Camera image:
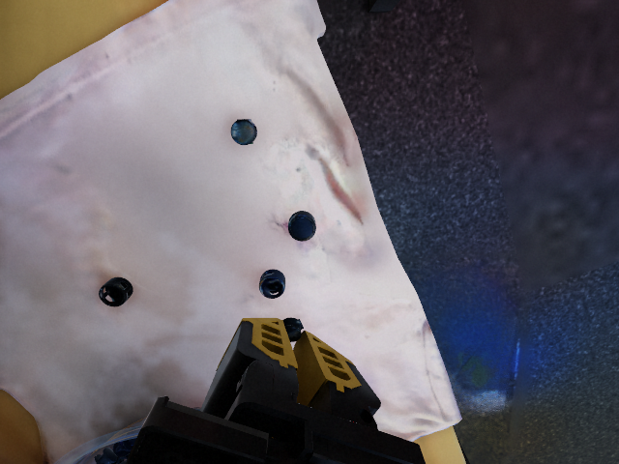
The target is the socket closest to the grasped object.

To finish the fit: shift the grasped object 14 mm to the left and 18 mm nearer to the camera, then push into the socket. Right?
No. Tilt the grasped object's back end 4.2° to the right and 10.7° nearer to the camera, pivoting on its leading end. Then make that move, and slide it straight in.
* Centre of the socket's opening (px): (271, 287)
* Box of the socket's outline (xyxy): [261, 278, 282, 297]
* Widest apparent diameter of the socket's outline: 22 px
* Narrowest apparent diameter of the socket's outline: 19 px
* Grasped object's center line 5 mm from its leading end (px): (290, 331)
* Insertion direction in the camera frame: [-0.03, -0.35, 0.94]
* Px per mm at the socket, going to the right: 1.6
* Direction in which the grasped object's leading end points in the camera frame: [0.07, -0.51, 0.86]
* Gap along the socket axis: 11 mm
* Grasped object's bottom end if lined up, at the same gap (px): (270, 297)
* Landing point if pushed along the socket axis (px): (292, 314)
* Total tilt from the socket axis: 11.5°
